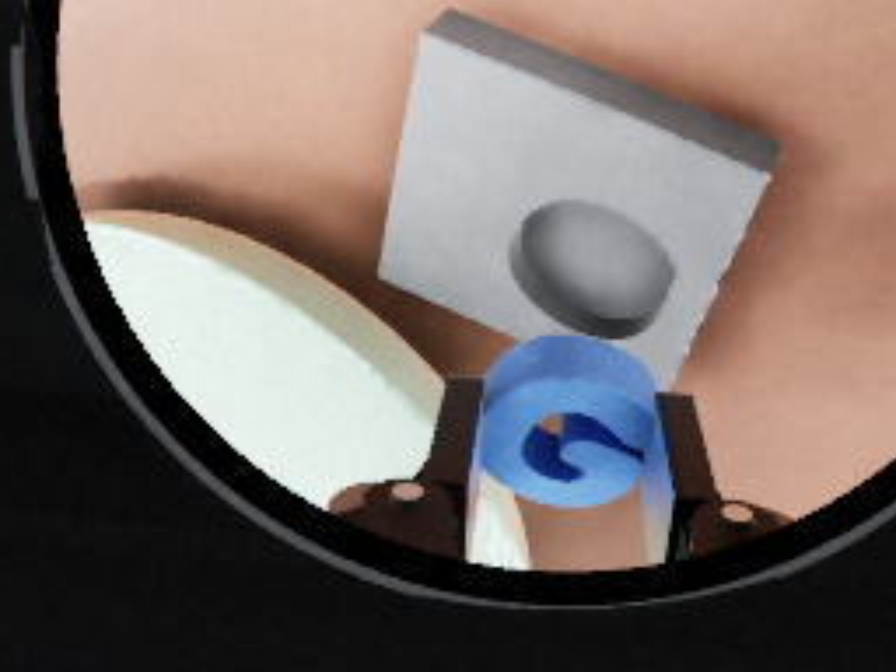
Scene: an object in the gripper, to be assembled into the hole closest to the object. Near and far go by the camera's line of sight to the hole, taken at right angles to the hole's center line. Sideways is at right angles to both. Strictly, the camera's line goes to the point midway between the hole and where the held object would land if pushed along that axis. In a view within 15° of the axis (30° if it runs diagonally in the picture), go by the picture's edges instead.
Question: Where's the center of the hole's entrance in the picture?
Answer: [589, 269]
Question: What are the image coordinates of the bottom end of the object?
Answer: [567, 398]
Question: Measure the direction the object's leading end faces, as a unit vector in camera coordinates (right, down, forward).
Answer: [-0.07, -0.60, 0.79]
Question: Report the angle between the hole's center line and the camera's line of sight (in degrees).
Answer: 41
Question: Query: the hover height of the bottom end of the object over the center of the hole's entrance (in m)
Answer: 0.0347
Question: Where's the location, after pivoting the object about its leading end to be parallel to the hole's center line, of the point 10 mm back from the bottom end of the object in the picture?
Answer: [549, 436]
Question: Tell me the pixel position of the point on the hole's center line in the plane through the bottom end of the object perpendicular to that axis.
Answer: [530, 380]
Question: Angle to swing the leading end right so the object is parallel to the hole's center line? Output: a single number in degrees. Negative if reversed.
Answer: 16
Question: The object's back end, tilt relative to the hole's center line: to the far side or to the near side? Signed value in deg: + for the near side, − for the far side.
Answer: 9
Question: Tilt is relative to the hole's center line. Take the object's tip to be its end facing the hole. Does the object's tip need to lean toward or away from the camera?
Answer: It needs to lean toward the camera.
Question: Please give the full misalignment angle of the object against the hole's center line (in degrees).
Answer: 18
